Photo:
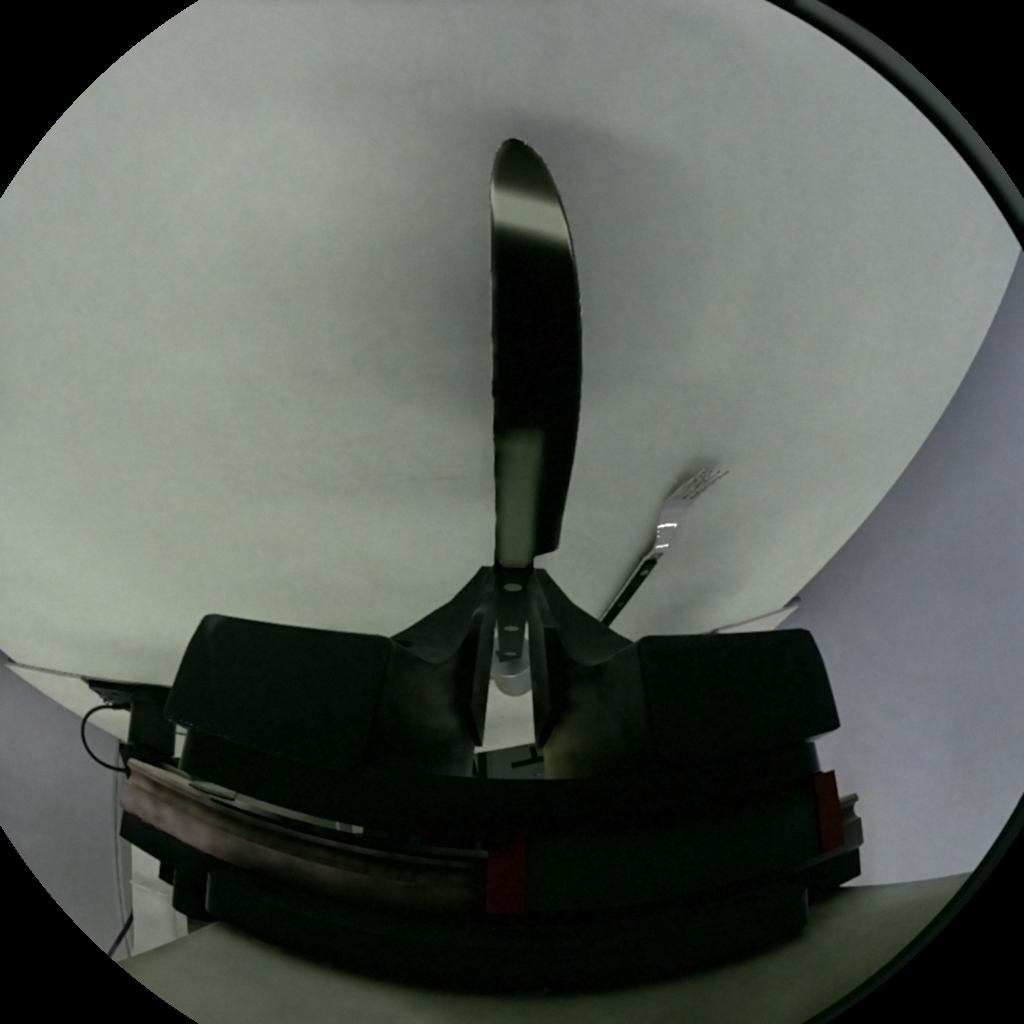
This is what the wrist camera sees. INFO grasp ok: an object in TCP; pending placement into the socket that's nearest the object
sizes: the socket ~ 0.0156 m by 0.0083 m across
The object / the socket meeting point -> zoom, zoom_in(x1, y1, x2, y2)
zoom_in(460, 580, 560, 680)
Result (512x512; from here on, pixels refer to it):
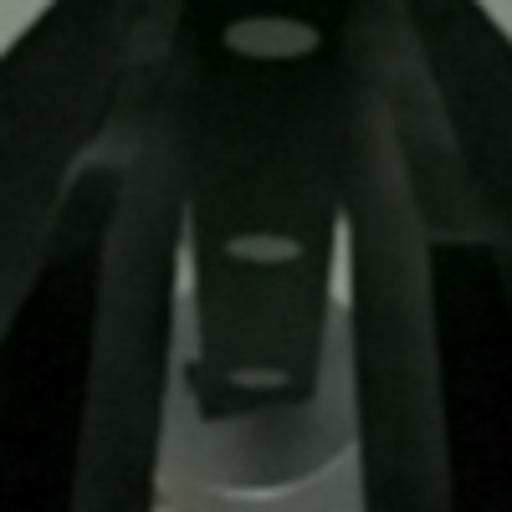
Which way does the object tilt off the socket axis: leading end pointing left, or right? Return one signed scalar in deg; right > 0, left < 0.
-4
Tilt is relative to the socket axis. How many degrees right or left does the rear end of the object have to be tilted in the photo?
4° left.
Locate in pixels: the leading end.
[258, 383]
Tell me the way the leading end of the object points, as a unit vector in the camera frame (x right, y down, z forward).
[-0.02, 0.56, 0.83]
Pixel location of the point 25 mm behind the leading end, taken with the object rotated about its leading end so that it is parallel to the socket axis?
[237, 297]
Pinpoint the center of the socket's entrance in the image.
[253, 379]
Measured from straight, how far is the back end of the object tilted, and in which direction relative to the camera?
8°, toward the camera
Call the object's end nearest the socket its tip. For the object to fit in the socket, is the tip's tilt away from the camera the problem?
Yes
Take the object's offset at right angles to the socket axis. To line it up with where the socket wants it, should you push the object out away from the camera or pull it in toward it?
Push out
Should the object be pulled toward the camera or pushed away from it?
pushed
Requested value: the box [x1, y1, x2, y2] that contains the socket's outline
[179, 331, 327, 426]
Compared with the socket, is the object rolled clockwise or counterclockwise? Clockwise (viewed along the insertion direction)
clockwise
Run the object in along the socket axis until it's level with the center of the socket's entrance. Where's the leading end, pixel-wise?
[260, 390]
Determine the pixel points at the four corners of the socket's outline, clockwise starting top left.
[179, 361], [311, 331], [327, 395], [193, 426]
